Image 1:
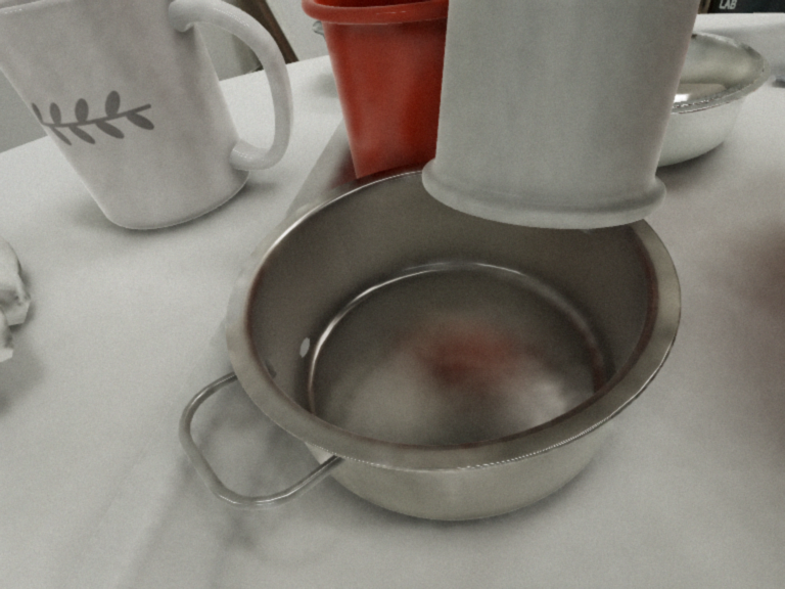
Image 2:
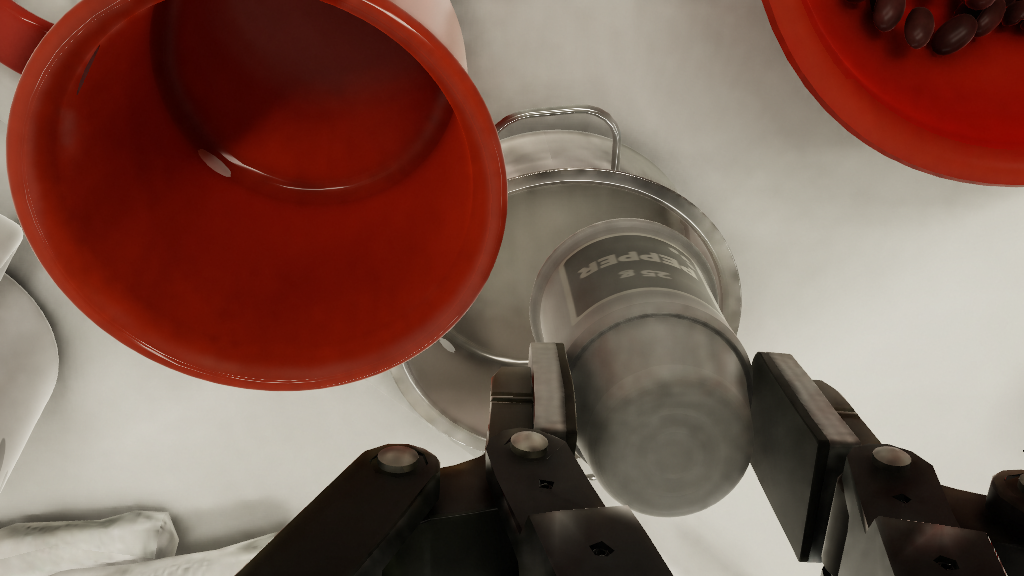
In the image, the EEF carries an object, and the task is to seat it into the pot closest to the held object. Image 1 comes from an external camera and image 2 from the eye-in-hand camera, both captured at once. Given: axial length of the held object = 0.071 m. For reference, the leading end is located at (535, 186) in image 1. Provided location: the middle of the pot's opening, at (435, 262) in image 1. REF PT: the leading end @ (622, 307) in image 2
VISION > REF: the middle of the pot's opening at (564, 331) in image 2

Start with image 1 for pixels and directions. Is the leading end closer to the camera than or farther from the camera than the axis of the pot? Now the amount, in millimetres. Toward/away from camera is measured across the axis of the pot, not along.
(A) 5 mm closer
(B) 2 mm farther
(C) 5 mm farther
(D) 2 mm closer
C

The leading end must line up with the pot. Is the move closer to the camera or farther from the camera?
Closer

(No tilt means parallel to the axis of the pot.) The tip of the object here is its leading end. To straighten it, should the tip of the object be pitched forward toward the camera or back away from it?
The tip should be pitched back away from the camera.

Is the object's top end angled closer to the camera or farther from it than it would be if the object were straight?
It's angled farther from the camera.

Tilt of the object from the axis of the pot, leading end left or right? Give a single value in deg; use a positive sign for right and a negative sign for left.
-7

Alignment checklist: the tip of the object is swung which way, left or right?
left
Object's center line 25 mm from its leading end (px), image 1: (558, 47)
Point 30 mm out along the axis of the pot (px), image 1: (422, 139)
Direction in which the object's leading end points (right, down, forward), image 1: [0.00, 0.85, 0.52]
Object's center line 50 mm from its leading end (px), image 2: (654, 399)
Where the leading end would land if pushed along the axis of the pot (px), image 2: (611, 272)
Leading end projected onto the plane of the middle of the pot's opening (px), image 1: (530, 246)
